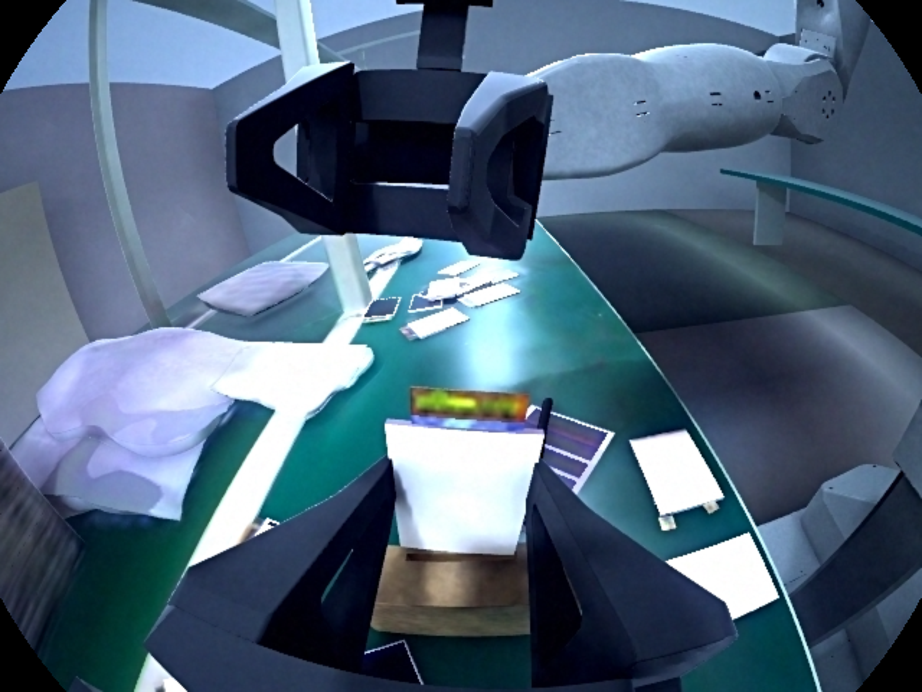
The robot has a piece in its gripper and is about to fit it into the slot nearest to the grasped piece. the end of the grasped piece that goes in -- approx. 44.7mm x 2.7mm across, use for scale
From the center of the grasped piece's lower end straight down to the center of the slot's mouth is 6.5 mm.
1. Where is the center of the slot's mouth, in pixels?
(460, 557)
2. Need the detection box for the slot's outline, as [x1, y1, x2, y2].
[405, 550, 517, 561]
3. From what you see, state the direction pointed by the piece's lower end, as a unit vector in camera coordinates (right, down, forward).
[-0.05, 0.90, 0.44]
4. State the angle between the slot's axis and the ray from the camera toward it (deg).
29°
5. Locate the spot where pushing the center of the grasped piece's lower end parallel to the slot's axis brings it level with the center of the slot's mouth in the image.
(459, 556)
